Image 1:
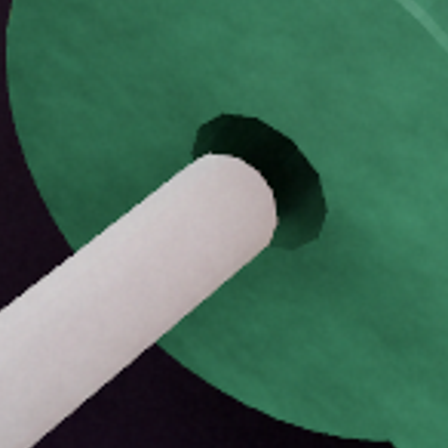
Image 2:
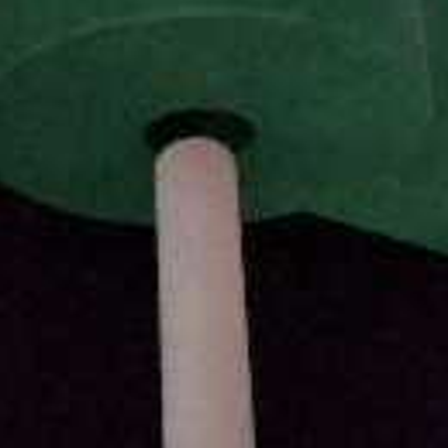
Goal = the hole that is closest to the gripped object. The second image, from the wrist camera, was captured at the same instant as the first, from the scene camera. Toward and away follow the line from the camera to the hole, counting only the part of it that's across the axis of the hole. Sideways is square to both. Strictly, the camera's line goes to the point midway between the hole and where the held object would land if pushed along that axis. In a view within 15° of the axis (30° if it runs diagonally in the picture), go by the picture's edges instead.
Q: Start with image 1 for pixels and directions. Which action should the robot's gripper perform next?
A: Tilt the gripped object's tail end 4 degrees down in the image and 6 degrees farther from the camera, pivoting on its leading end. Then guide it straight in.
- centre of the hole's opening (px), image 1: (258, 182)
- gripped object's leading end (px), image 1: (236, 198)
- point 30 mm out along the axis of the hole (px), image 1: (25, 413)
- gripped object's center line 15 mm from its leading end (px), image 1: (124, 289)
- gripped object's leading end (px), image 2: (195, 155)
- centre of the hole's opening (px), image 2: (198, 135)
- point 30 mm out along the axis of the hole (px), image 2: (210, 402)
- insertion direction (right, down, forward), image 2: [-0.03, -0.90, 0.43]
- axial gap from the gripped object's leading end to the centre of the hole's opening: 2 mm
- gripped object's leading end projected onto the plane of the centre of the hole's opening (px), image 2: (194, 136)
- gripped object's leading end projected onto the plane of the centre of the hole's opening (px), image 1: (253, 181)
